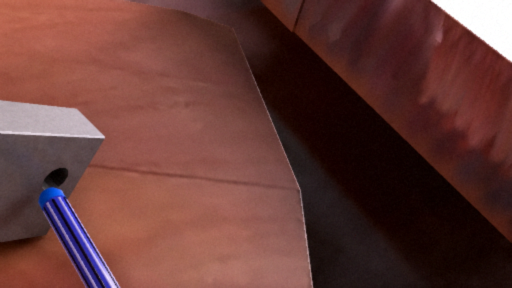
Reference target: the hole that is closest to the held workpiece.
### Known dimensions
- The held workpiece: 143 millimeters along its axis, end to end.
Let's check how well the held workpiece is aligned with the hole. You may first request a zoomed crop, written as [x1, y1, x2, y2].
[0, 128, 160, 288]
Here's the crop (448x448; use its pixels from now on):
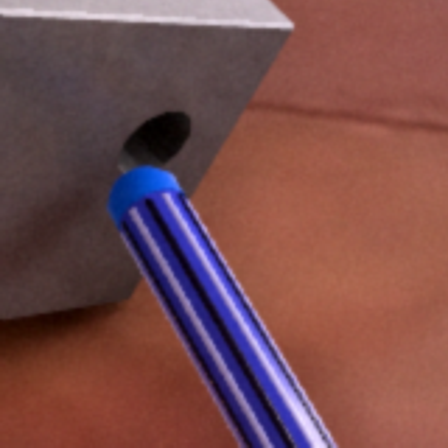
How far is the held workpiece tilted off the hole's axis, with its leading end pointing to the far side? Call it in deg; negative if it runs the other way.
4.9
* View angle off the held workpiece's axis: 53.4°
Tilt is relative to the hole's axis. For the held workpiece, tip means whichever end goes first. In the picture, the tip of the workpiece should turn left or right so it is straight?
left
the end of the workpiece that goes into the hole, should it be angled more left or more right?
left
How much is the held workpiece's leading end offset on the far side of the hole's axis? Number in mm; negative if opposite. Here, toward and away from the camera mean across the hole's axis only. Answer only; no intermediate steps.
-1.8
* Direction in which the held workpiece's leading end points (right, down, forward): [-0.59, -0.65, 0.48]
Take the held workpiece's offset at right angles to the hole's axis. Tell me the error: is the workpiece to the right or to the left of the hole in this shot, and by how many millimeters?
To the left, 4.0 millimeters
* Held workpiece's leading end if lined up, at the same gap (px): [175, 165]
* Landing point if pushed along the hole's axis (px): [115, 162]
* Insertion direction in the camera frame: [-0.71, -0.61, 0.36]
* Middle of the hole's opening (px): [155, 143]
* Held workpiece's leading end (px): [135, 184]
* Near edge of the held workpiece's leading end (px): [121, 168]
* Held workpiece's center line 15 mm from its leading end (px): [201, 298]
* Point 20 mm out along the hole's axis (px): [276, 275]
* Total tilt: 10.0°
